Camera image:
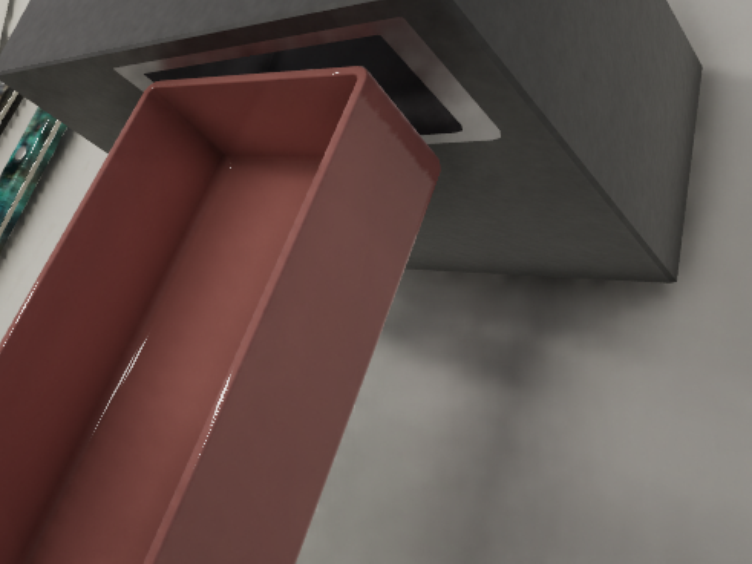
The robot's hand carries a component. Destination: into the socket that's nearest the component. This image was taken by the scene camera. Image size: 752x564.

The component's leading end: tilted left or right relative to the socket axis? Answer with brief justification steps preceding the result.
Leading end at (290, 117)
50 mm back along its center line: (140, 432)
If it were straight, that would be at (173, 445)
The difference has a component of 35.4 px left
At about 7.73 px/mm, that's 35.4 / 7.73 = 4.6 mm
Its rear end leans asin(4.6 / 50) = 5° that way, so its leading end points right
Answer: right
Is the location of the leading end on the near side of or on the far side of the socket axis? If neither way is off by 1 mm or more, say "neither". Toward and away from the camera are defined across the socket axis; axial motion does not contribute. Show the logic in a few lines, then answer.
Leading end at (290, 117), socket at (295, 101)
Gap along the axis ≈ 2.8 mm
Pushed straight in, it lands at (295, 101)
Its miss has a component of 0.6 px to the far side
Scale that way ≈ 2.87 px/mm
Offset = 0.6 / 2.87 = 0.2 mm
Answer: neither
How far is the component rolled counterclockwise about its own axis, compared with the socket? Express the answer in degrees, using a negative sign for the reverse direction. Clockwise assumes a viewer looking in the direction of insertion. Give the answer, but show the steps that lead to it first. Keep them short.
Across its leading end, its midline runs from (247, 72) to (329, 157)
Matched to the socket, that would run from (246, 72) to (329, 157)
So it's rolled about 1° clockwise
Answer: -1
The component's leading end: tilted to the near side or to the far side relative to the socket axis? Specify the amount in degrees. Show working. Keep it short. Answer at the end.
If it were straight, the component would be seen about 65° from end-on
It's seen about 64° from end-on
Its rear end leans 65 - 64 = 1° to the near side, so its leading end points to the far side
Answer: far side, 1°
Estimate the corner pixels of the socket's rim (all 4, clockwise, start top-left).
(142, 73), (379, 34), (469, 131), (237, 147)
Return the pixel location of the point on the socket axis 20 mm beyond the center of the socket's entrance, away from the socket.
(254, 216)
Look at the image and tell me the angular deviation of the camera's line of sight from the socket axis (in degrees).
63°
